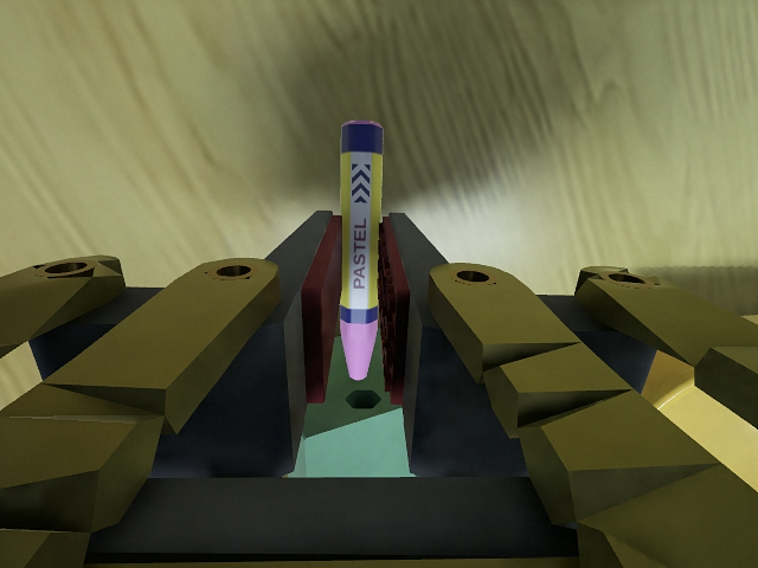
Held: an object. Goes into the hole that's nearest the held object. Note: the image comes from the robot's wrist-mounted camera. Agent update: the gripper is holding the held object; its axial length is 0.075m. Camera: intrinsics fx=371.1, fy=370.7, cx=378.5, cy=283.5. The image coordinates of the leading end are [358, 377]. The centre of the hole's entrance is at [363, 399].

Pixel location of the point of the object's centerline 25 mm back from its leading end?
[359, 300]

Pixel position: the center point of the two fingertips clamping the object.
[360, 253]

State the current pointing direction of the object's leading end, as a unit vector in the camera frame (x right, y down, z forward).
[-0.03, 0.98, 0.21]

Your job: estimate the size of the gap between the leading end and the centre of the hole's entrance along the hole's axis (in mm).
12.4

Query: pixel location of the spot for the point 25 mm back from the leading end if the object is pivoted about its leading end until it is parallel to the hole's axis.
[358, 302]

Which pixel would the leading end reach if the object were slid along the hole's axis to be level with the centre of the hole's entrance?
[357, 411]

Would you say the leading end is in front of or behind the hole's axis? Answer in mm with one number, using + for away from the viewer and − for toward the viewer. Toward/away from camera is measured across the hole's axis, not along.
-7.0

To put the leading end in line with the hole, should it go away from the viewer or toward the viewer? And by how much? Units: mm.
7.0 mm away

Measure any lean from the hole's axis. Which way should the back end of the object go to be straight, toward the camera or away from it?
Toward the camera, by 4°.

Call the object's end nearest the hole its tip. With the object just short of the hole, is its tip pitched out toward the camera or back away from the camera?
Out toward the camera
